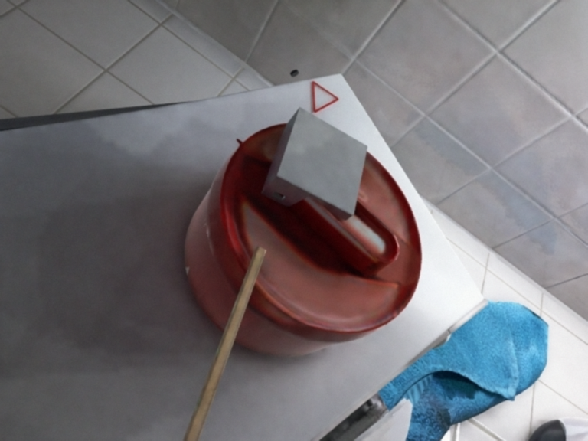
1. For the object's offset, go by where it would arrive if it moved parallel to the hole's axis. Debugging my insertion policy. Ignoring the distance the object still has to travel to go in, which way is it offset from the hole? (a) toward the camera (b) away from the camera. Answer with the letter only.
a
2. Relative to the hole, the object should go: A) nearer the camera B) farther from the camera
B
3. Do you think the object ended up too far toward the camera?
Yes
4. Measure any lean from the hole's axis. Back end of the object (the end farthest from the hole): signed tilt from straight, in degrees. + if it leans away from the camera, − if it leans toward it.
-5°
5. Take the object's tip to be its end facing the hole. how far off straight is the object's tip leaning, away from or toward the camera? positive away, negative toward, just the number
+5°
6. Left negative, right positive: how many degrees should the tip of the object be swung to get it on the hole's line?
-2°
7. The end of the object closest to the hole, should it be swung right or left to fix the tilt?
It should be swung left.
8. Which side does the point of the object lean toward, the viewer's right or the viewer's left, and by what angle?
The viewer's right, 2°
